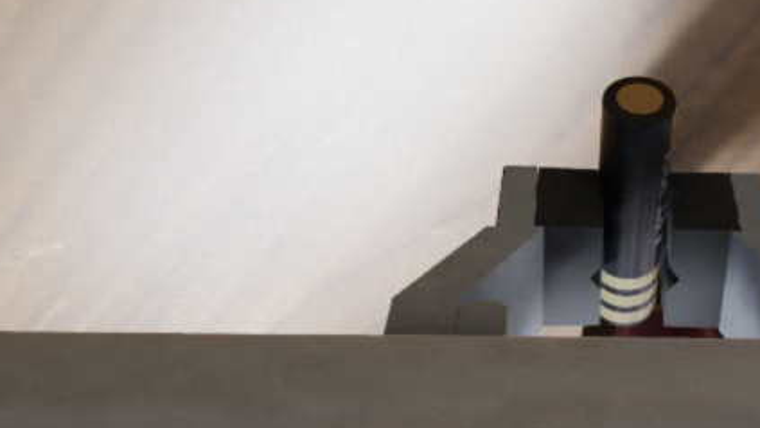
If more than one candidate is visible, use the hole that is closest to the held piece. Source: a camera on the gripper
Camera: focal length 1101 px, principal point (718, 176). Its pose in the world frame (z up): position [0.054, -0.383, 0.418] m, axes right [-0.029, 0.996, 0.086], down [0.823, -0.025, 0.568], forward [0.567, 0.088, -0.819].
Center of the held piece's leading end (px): (623, 306)
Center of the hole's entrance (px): (666, 340)
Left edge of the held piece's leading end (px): (592, 302)
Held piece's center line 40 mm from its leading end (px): (637, 123)
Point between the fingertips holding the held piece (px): (631, 201)
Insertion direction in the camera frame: [-0.16, 0.82, 0.55]
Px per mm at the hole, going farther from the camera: 4.0
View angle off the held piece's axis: 39 degrees
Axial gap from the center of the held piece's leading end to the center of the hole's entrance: 10.1 mm
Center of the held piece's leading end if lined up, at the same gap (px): (674, 295)
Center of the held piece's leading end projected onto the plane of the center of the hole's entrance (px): (616, 351)

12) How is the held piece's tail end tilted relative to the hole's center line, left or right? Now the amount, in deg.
Left, 2 degrees

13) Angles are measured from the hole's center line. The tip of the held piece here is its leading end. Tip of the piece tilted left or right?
Right

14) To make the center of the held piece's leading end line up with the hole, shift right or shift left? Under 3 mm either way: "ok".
Right

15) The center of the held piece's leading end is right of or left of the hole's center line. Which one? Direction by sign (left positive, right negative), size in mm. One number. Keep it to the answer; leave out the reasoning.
8.2

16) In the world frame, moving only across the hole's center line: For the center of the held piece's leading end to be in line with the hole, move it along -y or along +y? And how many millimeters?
+y, 8.7 mm

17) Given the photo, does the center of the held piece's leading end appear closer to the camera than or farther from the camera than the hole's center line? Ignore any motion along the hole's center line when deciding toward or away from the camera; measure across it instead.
Closer

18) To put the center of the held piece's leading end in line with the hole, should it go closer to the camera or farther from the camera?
Farther

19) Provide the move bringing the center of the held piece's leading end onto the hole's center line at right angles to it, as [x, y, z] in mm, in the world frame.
[1.1, 8.7, -3.5]

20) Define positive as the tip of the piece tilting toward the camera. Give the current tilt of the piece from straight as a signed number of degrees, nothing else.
-10

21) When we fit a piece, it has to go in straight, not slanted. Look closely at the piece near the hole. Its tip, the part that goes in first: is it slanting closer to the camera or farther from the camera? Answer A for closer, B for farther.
B

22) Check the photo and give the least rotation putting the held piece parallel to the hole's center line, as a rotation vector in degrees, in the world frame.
[-1, -10, -4]
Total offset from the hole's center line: 9.4 mm
